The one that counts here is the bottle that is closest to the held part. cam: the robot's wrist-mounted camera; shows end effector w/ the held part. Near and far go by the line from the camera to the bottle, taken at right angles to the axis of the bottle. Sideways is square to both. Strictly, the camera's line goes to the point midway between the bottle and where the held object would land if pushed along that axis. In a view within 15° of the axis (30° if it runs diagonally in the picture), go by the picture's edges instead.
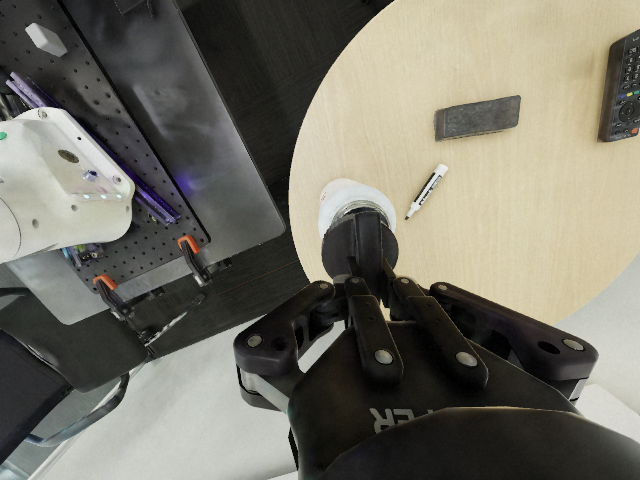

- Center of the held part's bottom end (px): (356, 246)
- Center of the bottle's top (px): (362, 233)
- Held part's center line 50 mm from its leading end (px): (366, 270)
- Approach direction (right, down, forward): [0.01, -0.31, 0.95]
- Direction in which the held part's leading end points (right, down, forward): [0.01, -0.32, 0.95]

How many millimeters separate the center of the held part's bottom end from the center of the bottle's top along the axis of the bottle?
Can't tell exactly at this size: about 7 to 31 mm. A closer look would settle it.
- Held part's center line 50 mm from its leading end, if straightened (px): (366, 269)
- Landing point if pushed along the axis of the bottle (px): (354, 242)

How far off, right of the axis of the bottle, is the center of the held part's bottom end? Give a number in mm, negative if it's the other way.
-11.3

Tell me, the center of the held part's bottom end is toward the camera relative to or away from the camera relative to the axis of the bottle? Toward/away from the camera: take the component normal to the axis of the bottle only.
Away

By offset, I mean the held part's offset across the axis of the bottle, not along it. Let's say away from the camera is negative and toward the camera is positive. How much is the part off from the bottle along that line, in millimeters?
-4.6 mm

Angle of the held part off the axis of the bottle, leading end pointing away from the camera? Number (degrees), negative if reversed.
0

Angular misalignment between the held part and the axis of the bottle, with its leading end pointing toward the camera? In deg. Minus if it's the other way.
0
